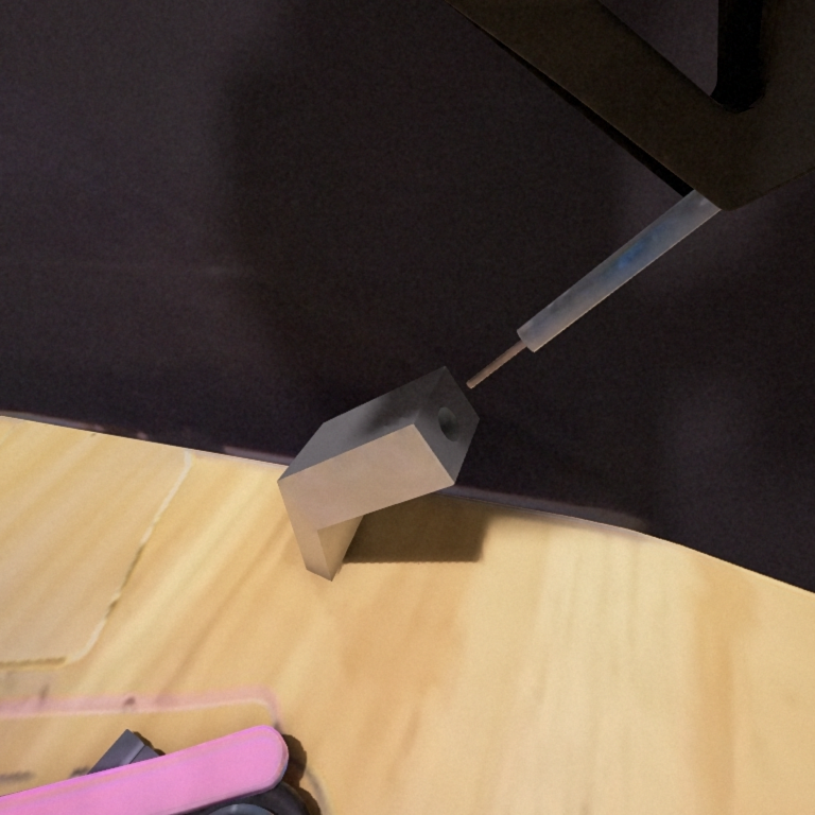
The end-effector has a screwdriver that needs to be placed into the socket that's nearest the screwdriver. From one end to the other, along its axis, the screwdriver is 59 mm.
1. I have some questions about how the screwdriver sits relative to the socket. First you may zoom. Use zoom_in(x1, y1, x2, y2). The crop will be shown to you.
zoom_in(370, 230, 680, 540)
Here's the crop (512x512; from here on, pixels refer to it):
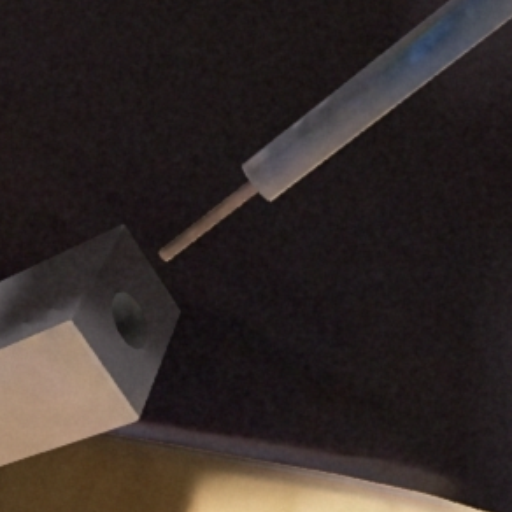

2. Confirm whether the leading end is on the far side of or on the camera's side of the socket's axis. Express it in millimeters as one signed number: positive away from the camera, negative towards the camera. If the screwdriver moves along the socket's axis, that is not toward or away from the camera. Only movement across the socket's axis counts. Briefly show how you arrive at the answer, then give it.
Leading end at [162, 256], socket at [130, 320]
Gap along the axis ≈ 9.7 mm
Pushed straight in, it lands at [99, 283]
Its miss has a component of 13.8 px towards the camera
Scale that way ≈ 3.69 px/mm
Offset = 13.8 / 3.69 = 3.7 mm
Answer: -3.7

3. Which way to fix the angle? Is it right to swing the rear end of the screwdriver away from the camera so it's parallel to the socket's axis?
No

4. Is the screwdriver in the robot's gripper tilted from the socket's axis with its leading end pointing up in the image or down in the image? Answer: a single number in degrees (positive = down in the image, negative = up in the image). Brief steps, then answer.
Leading end at [162, 256]
30 mm back along its center line: [369, 95]
If it were straight, that would be at [399, 152]
The difference has a component of 66.4 px up in the image
At about 9.24 px/mm, that's 66.4 / 9.24 = 7.2 mm
Its rear end leans asin(7.2 / 30) = 14° that way, so its leading end points down in the image
Answer: 14
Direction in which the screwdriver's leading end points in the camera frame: [-0.72, 0.57, 0.40]
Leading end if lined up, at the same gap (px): [193, 295]
